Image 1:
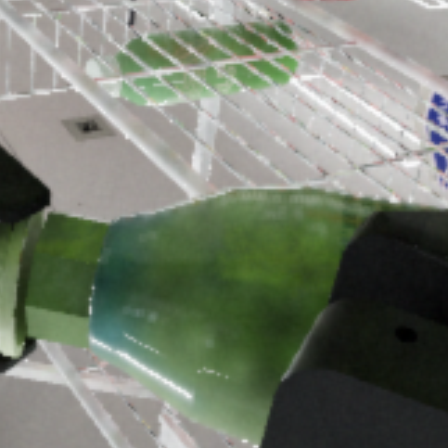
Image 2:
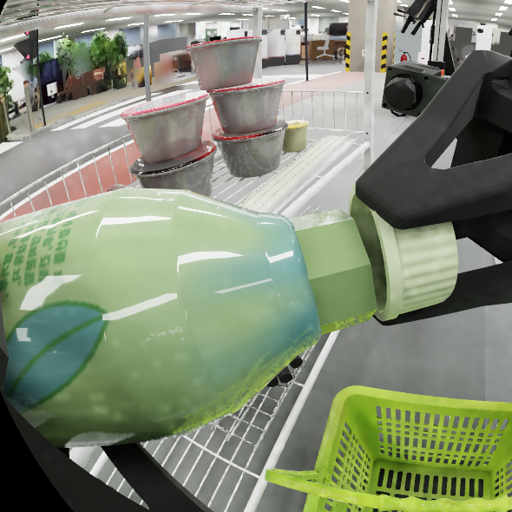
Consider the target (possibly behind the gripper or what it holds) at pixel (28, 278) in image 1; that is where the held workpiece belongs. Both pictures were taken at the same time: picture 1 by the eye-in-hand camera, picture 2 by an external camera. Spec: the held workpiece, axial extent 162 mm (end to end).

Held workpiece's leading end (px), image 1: x=43, y=272
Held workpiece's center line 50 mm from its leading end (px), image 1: x=290, y=316
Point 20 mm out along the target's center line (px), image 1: x=125, y=292
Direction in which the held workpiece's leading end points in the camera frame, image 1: [-0.99, -0.17, -0.01]
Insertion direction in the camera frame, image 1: [-0.99, -0.13, -0.08]
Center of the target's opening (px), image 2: x=366, y=252
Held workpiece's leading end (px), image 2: x=354, y=264
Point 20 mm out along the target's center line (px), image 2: x=281, y=269
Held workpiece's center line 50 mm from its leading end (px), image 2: x=148, y=313
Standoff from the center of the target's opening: 3.2 mm
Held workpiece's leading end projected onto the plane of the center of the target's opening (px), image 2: x=367, y=262
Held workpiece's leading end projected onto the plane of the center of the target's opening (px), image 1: x=27, y=270

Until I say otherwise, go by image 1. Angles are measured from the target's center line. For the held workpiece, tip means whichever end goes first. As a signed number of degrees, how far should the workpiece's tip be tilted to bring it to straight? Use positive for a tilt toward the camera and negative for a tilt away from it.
+4°

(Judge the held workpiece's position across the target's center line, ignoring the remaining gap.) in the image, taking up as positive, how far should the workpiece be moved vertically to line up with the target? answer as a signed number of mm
-1.7 mm

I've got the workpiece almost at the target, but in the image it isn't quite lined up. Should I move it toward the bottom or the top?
bottom

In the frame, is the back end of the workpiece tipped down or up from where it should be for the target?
down

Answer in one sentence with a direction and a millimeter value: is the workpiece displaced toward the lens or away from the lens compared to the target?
It is displaced 1.8 mm toward the lens.

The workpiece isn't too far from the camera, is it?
No, it isn't.

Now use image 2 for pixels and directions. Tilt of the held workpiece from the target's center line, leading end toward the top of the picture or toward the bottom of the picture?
Up

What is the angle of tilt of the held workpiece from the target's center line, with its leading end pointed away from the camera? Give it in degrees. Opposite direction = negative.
4
